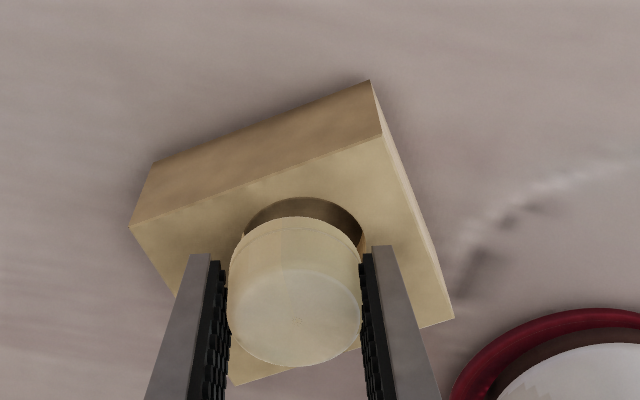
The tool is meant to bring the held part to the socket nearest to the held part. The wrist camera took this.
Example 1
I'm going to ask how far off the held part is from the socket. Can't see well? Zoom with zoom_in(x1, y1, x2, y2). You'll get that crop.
zoom_in(150, 100, 400, 350)
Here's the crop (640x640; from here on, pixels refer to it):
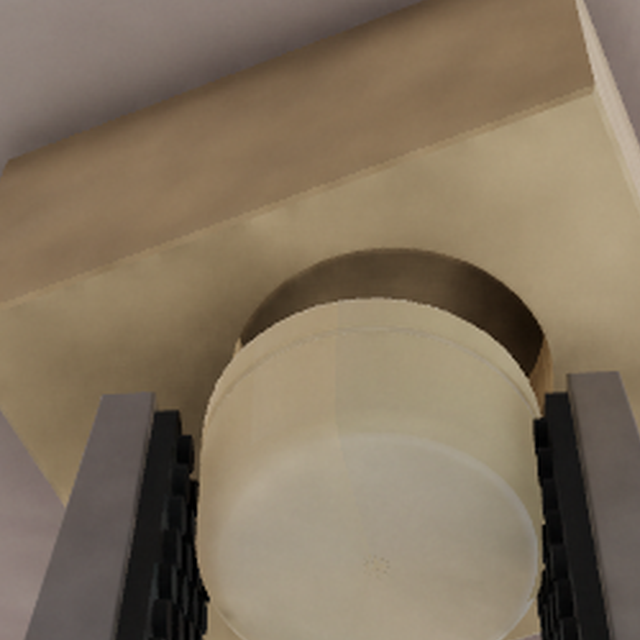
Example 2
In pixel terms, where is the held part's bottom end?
(373, 435)
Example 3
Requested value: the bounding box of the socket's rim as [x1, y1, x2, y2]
[231, 247, 554, 510]
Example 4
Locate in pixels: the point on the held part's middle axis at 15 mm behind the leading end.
(373, 547)
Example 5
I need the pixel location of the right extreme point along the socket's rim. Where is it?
(553, 385)
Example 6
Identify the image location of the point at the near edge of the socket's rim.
(393, 247)
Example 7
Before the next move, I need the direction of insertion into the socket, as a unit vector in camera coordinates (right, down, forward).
[-0.03, -0.52, 0.85]
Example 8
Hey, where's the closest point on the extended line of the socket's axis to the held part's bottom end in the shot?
(393, 457)
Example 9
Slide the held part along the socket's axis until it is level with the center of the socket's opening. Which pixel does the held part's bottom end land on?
(374, 364)
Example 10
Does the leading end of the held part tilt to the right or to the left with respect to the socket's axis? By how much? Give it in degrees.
0°
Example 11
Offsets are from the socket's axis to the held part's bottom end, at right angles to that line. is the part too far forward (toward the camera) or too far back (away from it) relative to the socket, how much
too far forward, 2 mm
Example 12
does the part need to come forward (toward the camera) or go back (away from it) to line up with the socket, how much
back, 2 mm
